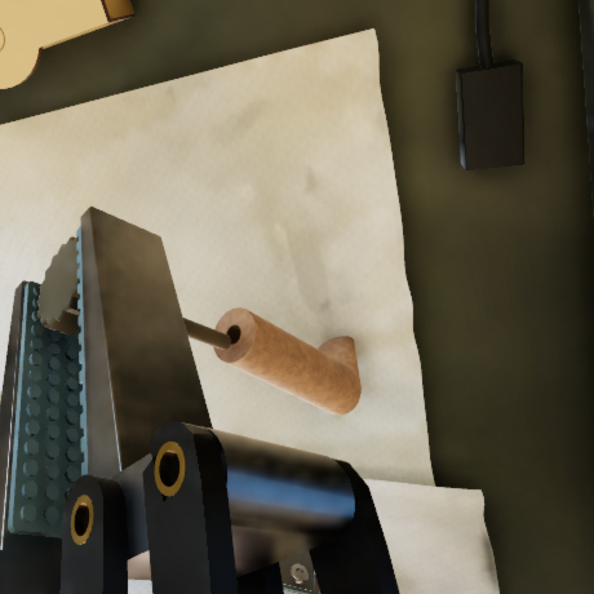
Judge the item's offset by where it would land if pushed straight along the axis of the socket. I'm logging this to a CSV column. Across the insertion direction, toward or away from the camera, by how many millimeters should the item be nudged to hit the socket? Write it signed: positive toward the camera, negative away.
-0.8

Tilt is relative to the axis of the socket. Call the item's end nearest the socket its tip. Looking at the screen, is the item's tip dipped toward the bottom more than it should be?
No

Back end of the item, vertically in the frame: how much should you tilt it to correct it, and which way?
4°, up

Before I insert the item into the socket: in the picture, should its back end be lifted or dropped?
Lifted

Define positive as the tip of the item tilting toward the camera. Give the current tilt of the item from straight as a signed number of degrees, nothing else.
2

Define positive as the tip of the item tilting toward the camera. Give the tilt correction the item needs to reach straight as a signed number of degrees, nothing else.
-2

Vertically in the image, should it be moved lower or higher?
Higher

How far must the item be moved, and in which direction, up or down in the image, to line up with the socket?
3.2 mm up

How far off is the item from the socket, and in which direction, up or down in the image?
3.2 mm down
